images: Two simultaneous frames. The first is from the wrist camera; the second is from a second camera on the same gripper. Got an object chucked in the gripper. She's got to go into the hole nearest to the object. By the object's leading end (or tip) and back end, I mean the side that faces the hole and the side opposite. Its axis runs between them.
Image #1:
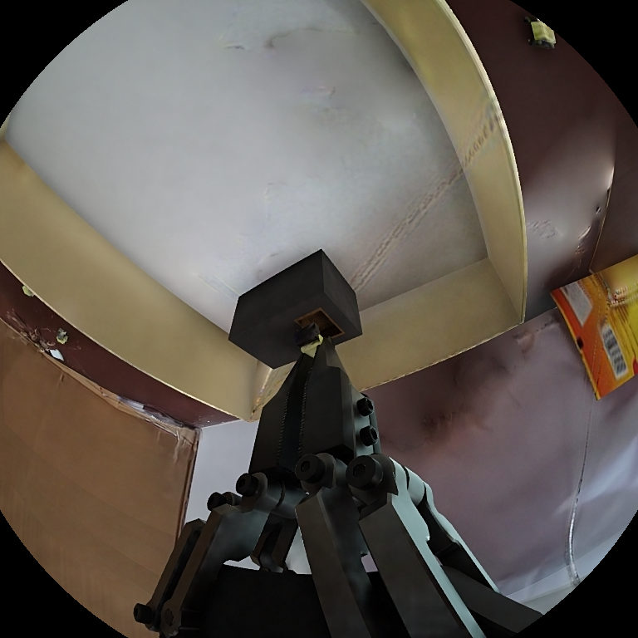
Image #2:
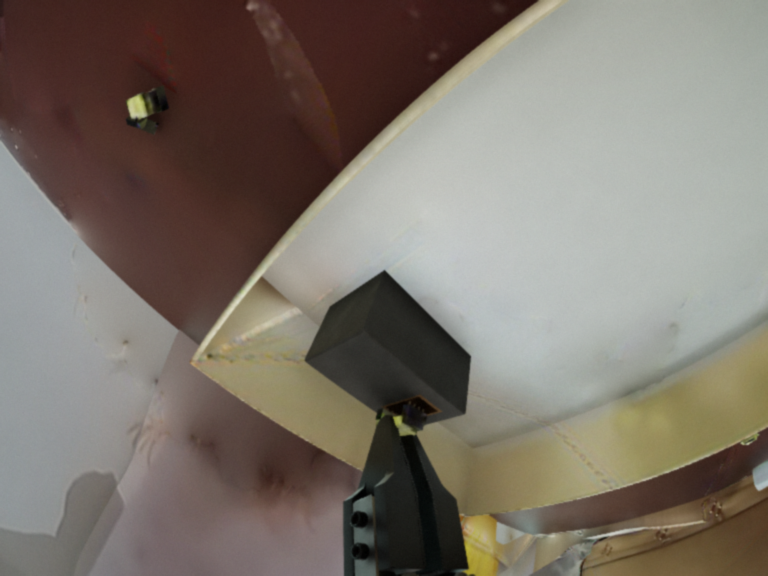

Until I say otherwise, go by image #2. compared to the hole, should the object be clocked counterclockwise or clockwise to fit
counterclockwise
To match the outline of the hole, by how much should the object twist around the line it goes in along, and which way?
Anticlockwise, 3°.
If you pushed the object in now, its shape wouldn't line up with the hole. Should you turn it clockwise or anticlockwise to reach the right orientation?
Turn it anticlockwise.
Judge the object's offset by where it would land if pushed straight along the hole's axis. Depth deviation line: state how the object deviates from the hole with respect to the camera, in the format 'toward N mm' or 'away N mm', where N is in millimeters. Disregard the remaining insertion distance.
toward 2.3 mm
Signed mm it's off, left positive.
3.2 mm
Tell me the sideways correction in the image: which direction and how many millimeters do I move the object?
Right, 3.2 mm
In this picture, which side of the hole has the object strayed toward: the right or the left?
It has strayed toward the left.
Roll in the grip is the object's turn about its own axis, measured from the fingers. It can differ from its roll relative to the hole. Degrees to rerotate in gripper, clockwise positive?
-5°
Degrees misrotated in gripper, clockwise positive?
+5°
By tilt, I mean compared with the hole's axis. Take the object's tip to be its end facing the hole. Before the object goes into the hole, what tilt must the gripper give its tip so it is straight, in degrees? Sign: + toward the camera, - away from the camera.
-8°
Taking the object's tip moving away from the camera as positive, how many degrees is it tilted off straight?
-8°
